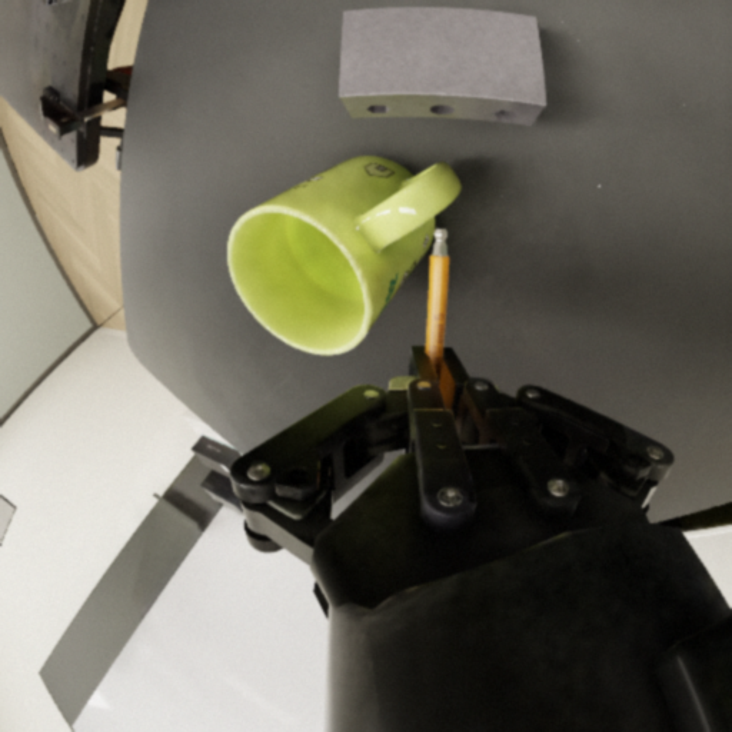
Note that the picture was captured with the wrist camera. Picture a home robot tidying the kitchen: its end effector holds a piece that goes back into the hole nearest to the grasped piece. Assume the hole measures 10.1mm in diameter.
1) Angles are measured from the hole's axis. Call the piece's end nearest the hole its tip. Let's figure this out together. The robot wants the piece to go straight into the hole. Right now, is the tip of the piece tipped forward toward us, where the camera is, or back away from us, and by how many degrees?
Forward toward us, 6 degrees.
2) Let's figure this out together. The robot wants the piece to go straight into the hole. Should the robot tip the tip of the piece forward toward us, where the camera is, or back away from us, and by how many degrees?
Back away from us, 6 degrees.
